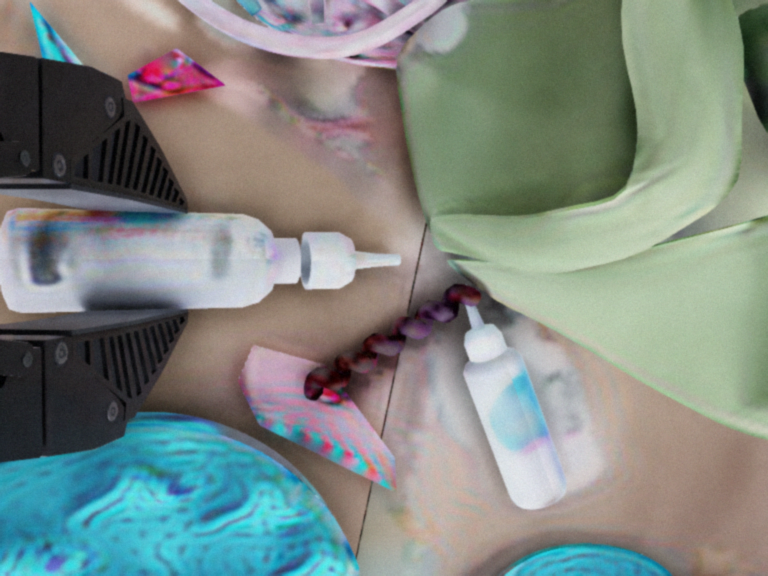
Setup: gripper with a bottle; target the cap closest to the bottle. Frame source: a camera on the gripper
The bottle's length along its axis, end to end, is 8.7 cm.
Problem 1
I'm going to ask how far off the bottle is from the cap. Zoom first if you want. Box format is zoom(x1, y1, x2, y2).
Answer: zoom(100, 110, 340, 350)
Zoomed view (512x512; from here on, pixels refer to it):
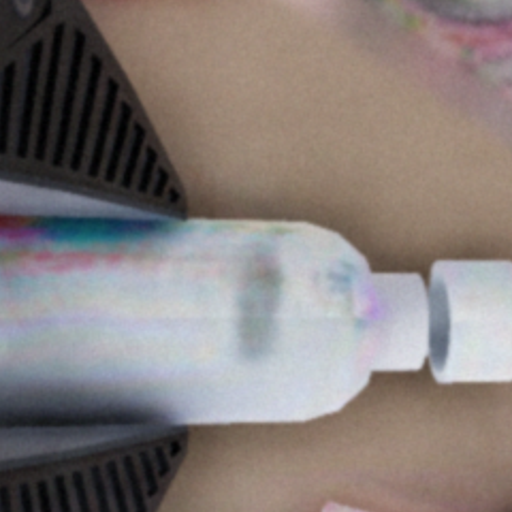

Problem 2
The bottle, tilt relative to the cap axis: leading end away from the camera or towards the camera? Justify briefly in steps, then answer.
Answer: If it were straight, the bottle would be seen about 78° from end-on
It's seen about 76° from end-on
Its rear end leans 78 - 76 = 2° towards the camera, so its leading end points away from the camera
Final answer: away

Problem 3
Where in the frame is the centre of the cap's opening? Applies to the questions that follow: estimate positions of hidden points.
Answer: (438, 321)

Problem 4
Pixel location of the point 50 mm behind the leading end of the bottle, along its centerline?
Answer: (84, 321)

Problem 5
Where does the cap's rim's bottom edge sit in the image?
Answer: (439, 373)

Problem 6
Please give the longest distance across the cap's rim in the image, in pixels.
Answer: 103 px

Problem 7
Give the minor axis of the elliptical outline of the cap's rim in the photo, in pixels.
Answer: 23 px

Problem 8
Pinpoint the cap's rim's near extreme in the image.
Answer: (450, 321)

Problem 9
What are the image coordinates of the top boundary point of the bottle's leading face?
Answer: (416, 273)

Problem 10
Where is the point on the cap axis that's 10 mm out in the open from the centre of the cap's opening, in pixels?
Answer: (377, 322)

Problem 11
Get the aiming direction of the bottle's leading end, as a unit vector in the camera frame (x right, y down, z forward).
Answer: [0.93, -0.02, 0.37]

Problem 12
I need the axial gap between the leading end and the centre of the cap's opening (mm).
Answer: 3.9 mm

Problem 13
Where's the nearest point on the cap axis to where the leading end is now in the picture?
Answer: (414, 322)

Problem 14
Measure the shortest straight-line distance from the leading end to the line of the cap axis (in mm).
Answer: 1.6 mm
